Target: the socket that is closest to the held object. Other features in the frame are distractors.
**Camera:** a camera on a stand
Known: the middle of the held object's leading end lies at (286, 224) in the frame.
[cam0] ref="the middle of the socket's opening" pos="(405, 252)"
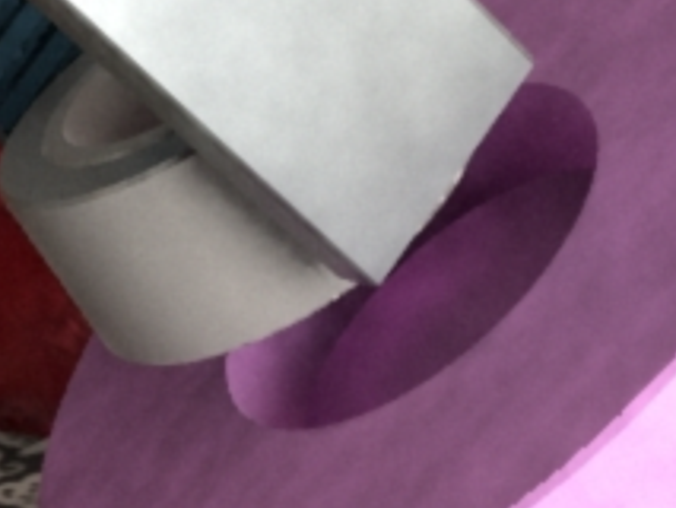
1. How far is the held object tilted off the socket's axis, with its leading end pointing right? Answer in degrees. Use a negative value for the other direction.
-9

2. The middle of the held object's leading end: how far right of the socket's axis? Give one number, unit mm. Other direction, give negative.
-6.2

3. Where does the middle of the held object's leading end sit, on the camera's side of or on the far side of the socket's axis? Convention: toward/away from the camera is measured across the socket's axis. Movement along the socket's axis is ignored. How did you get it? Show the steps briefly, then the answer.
Leading end at (286, 224), socket at (405, 252)
Gap along the axis ≈ 4.2 mm
Pushed straight in, it lands at (315, 255)
Its miss has a component of 58.9 px away from the camera
Scale that way ≈ 5.1 px/mm
Offset = 58.9 / 5.1 = 11.5 mm
Answer: far side

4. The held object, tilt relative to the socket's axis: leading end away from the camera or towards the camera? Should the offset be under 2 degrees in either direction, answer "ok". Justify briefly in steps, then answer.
If it were straight, the held object would be seen about 64° from end-on
It's seen about 67° from end-on
Its rear end leans 67 - 64 = 3° away from the camera, so its leading end points towards the camera
Answer: towards

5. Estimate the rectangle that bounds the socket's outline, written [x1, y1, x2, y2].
[226, 83, 596, 429]

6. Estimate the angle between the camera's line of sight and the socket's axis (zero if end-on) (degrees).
62 degrees

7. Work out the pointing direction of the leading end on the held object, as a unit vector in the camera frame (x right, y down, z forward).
[0.52, 0.75, 0.42]
